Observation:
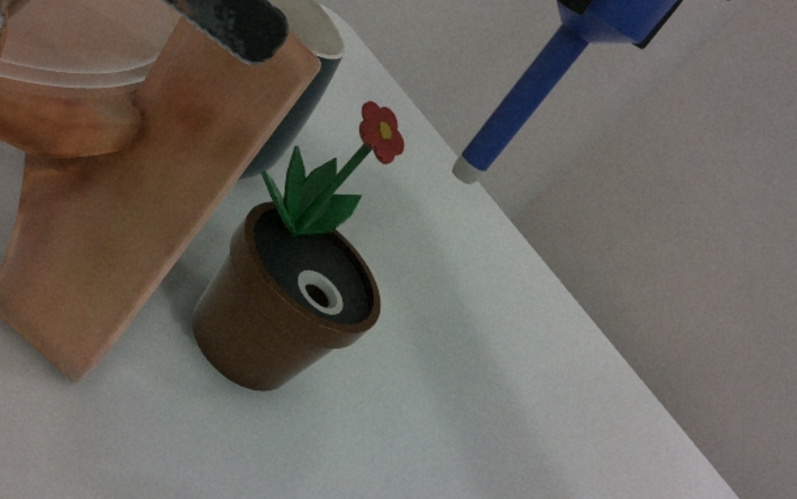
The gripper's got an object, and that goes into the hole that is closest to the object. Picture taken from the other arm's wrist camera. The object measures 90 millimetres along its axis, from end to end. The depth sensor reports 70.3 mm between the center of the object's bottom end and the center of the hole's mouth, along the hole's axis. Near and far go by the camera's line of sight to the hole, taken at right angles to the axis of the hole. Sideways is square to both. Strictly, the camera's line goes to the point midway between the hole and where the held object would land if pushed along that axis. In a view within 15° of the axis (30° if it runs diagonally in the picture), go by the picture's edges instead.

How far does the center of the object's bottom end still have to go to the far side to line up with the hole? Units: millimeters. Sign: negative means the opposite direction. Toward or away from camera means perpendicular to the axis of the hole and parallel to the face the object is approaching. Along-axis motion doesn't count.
-7.4
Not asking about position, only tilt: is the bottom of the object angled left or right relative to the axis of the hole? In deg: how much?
7 deg right
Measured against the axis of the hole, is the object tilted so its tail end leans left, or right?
Left
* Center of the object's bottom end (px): (461, 176)
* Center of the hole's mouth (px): (320, 292)
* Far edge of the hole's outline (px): (327, 285)
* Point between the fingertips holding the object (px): (593, 7)
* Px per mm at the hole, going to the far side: 1.4
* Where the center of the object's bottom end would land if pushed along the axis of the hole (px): (339, 297)
